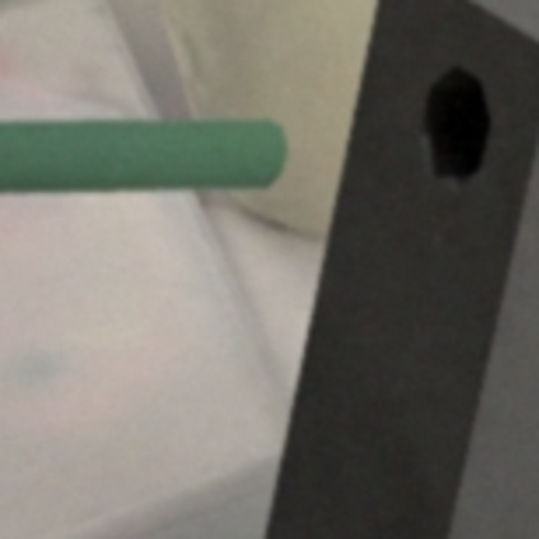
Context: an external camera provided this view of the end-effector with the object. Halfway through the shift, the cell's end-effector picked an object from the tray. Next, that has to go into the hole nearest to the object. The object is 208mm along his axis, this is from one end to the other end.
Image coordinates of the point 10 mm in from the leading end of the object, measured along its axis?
(161, 155)
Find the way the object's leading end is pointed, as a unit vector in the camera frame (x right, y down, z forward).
[0.65, 0.04, 0.76]
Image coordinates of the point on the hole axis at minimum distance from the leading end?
(270, 132)
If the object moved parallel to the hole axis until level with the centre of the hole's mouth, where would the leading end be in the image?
(453, 151)
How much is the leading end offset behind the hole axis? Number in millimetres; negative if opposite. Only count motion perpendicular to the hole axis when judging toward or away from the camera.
0
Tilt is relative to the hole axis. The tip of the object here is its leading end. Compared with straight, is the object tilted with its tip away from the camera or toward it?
It's tilted with its tip away from the camera.
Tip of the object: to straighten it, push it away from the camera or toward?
Toward
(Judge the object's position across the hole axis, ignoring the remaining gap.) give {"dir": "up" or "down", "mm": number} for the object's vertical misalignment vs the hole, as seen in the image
{"dir": "down", "mm": 2}
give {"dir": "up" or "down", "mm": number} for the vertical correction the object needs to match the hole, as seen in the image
{"dir": "up", "mm": 2}
